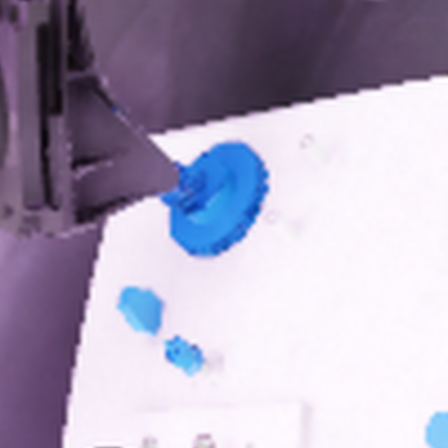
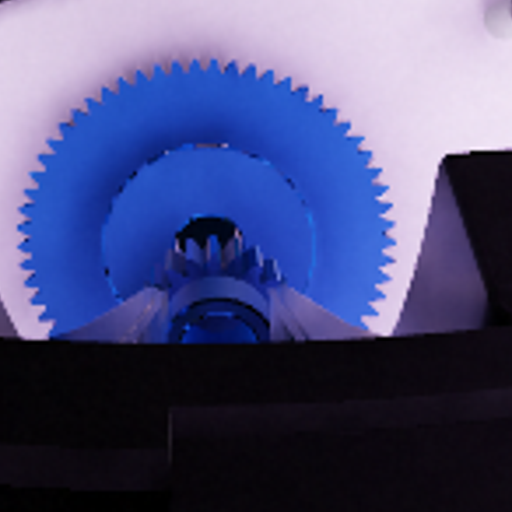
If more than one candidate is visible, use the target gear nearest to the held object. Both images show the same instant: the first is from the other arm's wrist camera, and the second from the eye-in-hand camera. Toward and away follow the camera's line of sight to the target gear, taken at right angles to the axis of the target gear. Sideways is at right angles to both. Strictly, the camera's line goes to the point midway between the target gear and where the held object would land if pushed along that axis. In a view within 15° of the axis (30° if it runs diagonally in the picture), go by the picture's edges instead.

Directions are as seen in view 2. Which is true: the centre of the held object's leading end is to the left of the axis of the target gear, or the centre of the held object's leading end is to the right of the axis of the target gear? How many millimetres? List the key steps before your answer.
Leading end at [216, 302], target gear at [209, 247]
Gap along the axis ≈ 6.8 mm
Pushed straight on, it lands at [215, 295]
Its miss has a component of 6.1 px right
Scale that way ≈ 6.51 px/mm
Offset = 6.1 / 6.51 = 0.9 mm
Answer: right, 0.9 mm
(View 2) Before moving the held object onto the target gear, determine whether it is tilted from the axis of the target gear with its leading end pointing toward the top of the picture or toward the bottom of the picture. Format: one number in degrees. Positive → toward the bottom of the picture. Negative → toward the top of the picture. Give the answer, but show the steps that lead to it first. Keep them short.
Leading end at [216, 302]
10 mm back along its center line: [217, 323]
If it were straight, that would be at [218, 312]
The difference has a component of 12.0 px toward the bottom of the picture
At about 6.63 px/mm, that's 12.0 / 6.63 = 1.8 mm
Its back end leans asin(1.8 / 10) = 10° that way, so its leading end points toward the top of the picture
Answer: -10
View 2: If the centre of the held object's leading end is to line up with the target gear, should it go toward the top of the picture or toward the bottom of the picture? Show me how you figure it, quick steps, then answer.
Leading end at [216, 302], target gear at [209, 247]
Gap along the axis ≈ 6.8 mm
Pushed straight on, it lands at [215, 295]
Its miss has a component of 48.8 px toward the bottom of the picture
Scale that way ≈ 6.12 px/mm
Offset = 48.8 / 6.12 = 8.0 mm
Answer: up
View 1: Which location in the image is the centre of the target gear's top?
[199, 182]
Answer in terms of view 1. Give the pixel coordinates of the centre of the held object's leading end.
[185, 190]
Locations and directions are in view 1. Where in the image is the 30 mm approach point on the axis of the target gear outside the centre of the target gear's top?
[164, 150]
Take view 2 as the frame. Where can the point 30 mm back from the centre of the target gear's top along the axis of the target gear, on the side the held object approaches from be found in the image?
[215, 269]
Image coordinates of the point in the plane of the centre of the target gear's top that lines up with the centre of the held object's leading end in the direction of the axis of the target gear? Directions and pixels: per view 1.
[193, 197]
